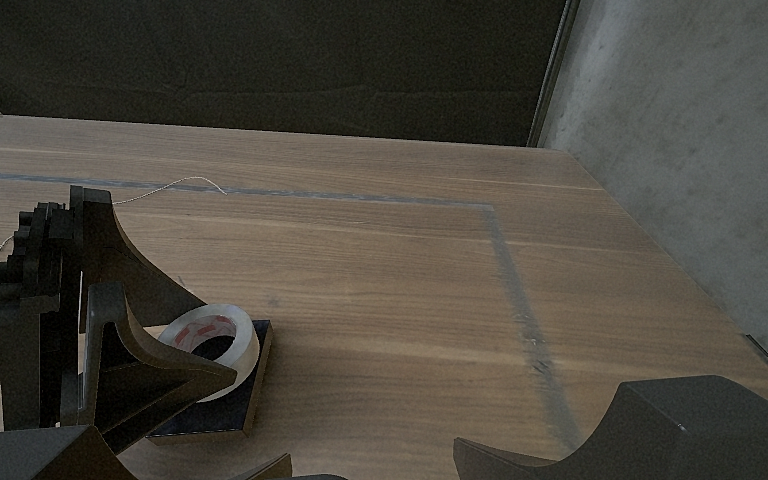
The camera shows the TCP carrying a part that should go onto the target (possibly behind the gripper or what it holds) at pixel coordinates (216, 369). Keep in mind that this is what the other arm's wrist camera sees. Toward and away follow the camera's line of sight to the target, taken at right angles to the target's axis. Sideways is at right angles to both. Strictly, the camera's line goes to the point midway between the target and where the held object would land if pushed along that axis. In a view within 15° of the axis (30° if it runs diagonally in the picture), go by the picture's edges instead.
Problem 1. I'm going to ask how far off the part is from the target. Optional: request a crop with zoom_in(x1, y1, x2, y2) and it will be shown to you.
zoom_in(50, 220, 310, 480)
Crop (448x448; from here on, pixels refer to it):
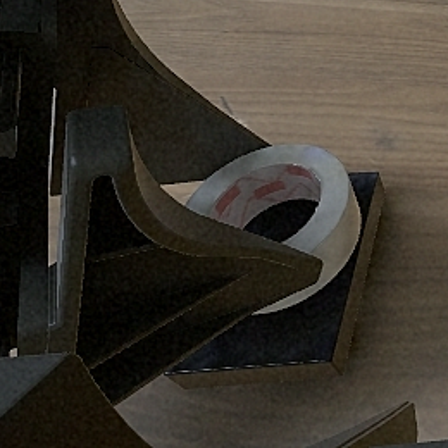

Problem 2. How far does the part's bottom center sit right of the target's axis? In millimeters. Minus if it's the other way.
3.2

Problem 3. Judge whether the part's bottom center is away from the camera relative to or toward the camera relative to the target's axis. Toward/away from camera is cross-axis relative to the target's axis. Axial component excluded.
Away

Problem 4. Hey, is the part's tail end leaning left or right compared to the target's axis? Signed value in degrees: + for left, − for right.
-3

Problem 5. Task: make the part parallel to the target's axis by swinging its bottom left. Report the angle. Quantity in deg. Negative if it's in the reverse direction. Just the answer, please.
-3

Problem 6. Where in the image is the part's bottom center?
[284, 238]

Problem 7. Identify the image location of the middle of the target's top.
[287, 257]

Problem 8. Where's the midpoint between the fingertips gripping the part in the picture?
[295, 208]

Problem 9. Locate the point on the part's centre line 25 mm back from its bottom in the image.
[268, 208]

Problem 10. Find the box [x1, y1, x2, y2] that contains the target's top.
[160, 170, 379, 376]

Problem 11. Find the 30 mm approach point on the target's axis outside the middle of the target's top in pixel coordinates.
[264, 223]

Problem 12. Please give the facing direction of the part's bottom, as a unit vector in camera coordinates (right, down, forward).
[-0.08, 0.78, 0.62]

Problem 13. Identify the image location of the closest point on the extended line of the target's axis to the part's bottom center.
[279, 246]

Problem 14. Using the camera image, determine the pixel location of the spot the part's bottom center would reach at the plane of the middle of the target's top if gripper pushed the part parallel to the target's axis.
[291, 249]

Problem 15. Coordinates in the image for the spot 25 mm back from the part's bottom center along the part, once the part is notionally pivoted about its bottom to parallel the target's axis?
[265, 209]
